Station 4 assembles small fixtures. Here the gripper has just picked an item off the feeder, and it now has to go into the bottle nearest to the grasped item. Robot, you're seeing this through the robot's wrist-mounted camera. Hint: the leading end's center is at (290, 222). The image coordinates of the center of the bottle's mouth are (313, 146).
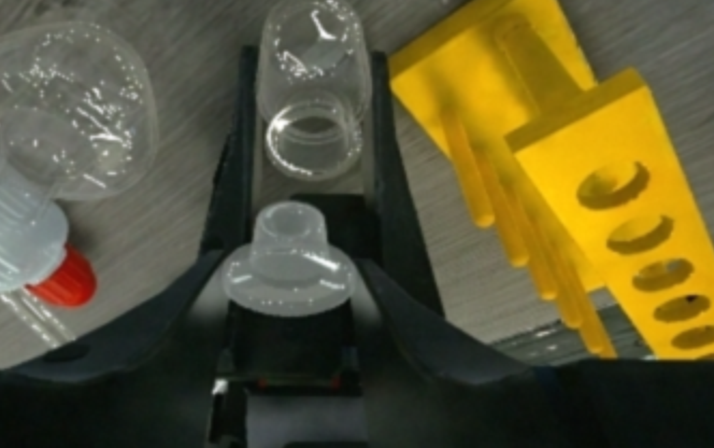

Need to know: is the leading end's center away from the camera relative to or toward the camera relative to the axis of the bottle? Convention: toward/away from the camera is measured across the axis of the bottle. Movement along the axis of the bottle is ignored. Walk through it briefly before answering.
Leading end at (290, 222), bottle at (313, 146)
Gap along the axis ≈ 25.7 mm
Pushed straight in, it lands at (292, 167)
Its miss has a component of 21.6 px away from the camera
Scale that way ≈ 2.22 px/mm
Offset = 21.6 / 2.22 = 9.7 mm
Answer: Away

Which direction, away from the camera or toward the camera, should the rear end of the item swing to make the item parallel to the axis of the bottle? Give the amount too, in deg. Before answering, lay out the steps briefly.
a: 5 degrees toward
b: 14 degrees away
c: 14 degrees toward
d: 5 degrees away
If it were straight, the item would be seen about 48° from end-on
It's seen about 53° from end-on
Its rear end leans 53 - 48 = 5° away from the camera, so its leading end points toward the camera
Answer: a

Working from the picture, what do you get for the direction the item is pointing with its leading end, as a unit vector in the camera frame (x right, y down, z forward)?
[0.00, -0.76, 0.66]
